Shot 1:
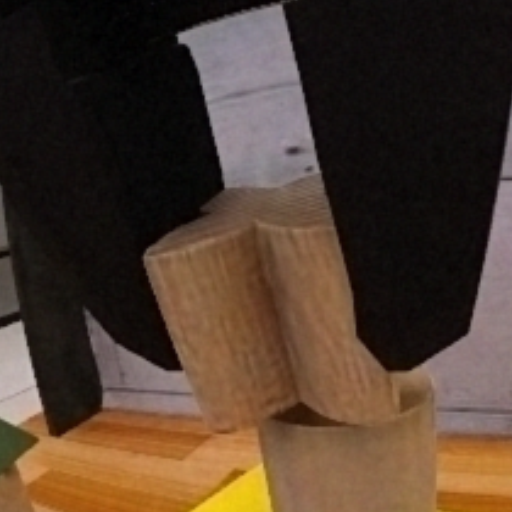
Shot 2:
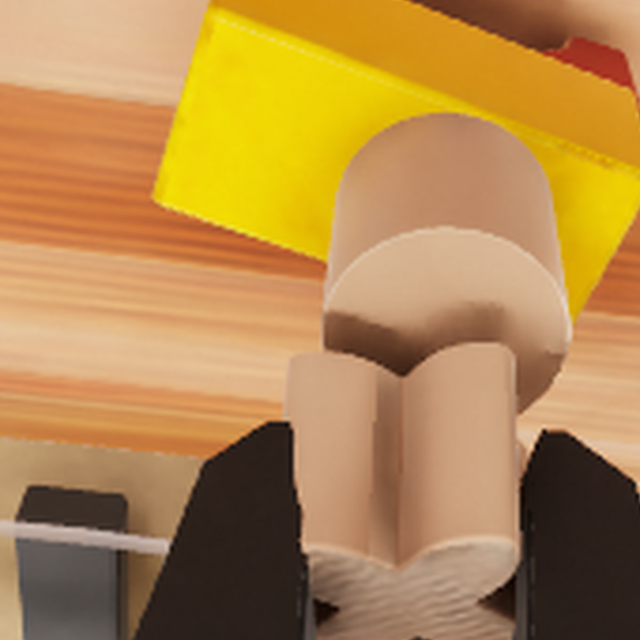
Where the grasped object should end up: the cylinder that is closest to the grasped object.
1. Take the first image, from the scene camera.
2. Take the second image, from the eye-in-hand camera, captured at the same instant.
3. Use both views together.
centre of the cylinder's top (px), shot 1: (343, 386)
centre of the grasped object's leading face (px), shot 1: (306, 370)
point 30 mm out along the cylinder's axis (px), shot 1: (323, 190)
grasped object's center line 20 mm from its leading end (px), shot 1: (275, 237)
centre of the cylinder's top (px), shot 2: (445, 339)
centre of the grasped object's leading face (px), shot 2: (415, 416)
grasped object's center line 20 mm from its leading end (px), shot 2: (410, 568)
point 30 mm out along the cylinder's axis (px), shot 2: (448, 514)
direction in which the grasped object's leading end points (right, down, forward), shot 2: [0.01, -0.82, 0.57]
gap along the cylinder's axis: 5.3 mm
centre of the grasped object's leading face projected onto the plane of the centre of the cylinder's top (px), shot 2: (415, 389)
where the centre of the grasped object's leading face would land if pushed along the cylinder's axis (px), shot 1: (310, 404)

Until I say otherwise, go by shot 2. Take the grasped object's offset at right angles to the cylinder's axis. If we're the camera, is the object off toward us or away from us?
away from us

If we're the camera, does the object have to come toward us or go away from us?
toward us

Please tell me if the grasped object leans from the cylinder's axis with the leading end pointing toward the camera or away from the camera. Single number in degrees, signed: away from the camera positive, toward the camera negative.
-16

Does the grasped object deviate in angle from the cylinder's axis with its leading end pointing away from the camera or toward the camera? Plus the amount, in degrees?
toward, 16°

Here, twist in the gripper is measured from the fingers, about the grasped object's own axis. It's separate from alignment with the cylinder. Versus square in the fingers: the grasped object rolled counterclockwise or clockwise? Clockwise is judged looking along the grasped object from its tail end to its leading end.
counterclockwise
